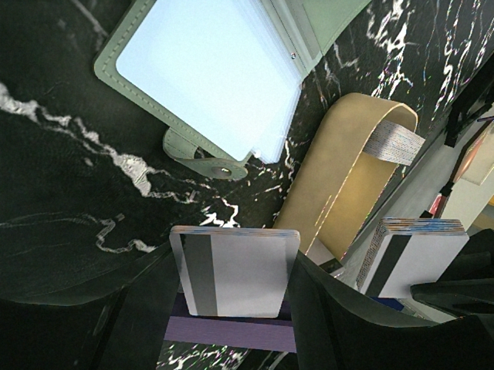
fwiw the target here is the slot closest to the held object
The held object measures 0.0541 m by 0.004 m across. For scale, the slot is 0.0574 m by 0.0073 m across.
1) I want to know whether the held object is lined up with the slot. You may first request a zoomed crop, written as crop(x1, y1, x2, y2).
crop(170, 160, 380, 370)
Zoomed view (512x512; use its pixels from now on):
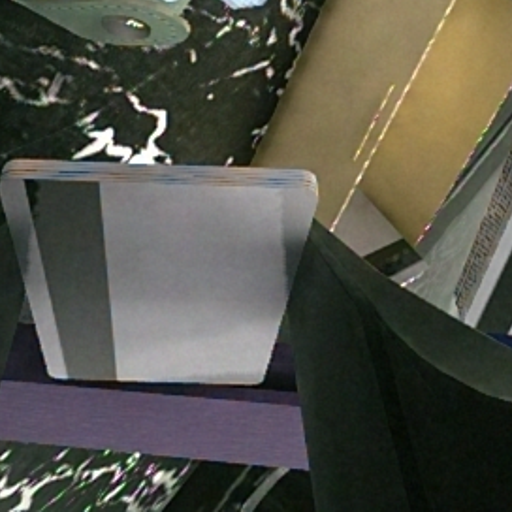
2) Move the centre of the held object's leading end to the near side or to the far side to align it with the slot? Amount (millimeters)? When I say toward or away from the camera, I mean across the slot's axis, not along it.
far side, 0.6 mm
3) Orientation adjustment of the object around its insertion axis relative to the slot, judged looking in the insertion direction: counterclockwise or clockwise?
clockwise
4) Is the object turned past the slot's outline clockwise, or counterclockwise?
counterclockwise
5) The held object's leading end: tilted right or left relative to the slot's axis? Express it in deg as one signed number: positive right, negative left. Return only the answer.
-4.4
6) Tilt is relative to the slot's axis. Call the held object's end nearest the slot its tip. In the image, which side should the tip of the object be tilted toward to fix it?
Right
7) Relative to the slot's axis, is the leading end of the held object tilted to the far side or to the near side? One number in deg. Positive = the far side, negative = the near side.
3.8
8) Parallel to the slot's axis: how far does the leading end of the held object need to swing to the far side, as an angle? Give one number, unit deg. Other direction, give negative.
-3.8
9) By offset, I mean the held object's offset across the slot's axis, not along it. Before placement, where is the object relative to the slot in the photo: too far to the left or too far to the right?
It's too far to the left.
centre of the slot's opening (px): [206, 370]
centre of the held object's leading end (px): [156, 373]
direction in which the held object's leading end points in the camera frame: [-0.04, 0.72, 0.69]
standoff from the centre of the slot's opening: 3.5 mm
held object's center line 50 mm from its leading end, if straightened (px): [138, 265]
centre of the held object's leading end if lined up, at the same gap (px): [205, 364]
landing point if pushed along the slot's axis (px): [157, 379]
